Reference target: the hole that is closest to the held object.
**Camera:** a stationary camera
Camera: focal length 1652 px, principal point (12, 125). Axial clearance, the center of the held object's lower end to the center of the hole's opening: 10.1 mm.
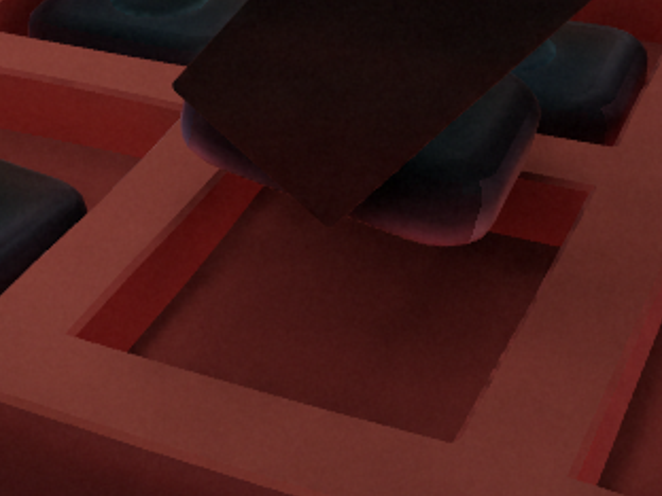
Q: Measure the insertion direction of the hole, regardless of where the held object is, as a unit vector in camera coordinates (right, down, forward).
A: [0.08, 0.88, 0.48]
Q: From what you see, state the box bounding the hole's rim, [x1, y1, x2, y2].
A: [71, 121, 595, 445]
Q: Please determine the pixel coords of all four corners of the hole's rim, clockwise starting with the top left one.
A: (265, 121), (595, 186), (456, 445), (71, 336)
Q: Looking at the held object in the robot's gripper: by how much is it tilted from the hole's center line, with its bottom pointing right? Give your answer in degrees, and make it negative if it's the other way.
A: -11
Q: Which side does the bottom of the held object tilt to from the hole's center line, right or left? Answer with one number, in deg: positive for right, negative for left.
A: -11
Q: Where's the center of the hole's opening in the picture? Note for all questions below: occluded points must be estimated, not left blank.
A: (346, 258)
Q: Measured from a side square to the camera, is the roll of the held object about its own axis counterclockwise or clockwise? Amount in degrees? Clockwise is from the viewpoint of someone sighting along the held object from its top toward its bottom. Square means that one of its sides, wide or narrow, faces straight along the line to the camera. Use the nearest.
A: Clockwise, 11 degrees
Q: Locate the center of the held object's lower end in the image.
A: (352, 145)
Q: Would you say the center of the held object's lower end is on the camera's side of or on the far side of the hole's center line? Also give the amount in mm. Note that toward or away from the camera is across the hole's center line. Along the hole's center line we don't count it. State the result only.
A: Far side, 15.9 mm
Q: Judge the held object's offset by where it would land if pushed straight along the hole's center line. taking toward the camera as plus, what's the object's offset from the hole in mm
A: -15.9 mm
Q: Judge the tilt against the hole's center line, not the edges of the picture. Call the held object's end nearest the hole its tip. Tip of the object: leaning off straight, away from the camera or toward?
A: Away
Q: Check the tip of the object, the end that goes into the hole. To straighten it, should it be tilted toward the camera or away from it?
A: Toward the camera
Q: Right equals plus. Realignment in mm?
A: -0.7 mm
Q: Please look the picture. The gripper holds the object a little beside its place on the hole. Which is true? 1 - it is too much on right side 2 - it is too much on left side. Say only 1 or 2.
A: 1
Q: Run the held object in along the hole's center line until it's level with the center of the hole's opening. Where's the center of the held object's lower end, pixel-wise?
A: (351, 201)
